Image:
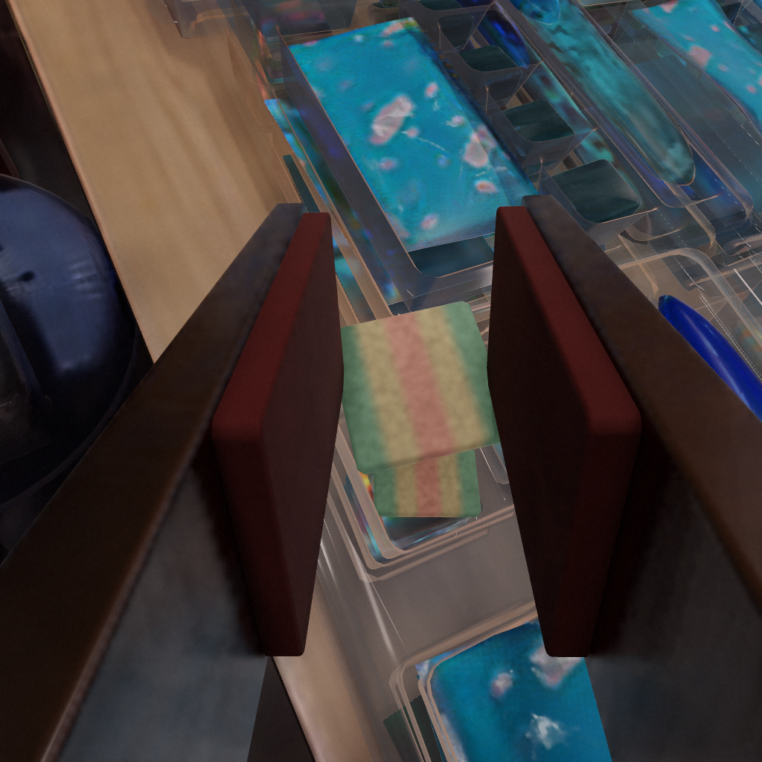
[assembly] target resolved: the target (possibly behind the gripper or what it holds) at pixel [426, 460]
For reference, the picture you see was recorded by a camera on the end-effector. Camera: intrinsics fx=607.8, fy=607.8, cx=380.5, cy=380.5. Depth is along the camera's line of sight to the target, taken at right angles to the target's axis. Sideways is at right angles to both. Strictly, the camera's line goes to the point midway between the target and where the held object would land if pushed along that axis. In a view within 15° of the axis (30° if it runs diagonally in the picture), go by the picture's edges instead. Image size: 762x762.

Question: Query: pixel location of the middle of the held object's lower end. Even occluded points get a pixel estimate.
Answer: (416, 387)

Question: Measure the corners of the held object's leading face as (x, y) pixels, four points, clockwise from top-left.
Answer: (328, 339), (466, 309), (515, 441), (359, 478)

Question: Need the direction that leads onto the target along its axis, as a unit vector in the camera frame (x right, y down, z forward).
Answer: [-0.16, 0.45, 0.88]

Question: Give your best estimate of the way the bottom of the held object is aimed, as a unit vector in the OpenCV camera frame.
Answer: [0.04, 0.48, 0.88]

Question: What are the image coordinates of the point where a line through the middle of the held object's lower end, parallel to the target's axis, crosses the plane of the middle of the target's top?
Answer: (374, 475)

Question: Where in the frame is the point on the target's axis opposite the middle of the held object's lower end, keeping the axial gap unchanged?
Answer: (486, 369)

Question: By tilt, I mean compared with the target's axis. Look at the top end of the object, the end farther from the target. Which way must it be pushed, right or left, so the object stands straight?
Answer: Right

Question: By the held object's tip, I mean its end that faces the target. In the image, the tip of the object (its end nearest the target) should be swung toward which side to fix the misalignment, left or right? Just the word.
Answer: left

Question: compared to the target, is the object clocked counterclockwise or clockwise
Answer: counterclockwise

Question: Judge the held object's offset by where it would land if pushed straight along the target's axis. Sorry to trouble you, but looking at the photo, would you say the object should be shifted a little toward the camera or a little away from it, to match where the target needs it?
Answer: away

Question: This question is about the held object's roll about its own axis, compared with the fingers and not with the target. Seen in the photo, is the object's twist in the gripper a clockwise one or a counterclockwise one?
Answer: It's a counterclockwise twist.

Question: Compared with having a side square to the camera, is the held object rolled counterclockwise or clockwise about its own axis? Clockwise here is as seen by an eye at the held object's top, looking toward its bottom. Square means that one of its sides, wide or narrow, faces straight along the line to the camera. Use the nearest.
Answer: Counterclockwise

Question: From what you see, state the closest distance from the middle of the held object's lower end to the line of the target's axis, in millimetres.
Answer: 10.9
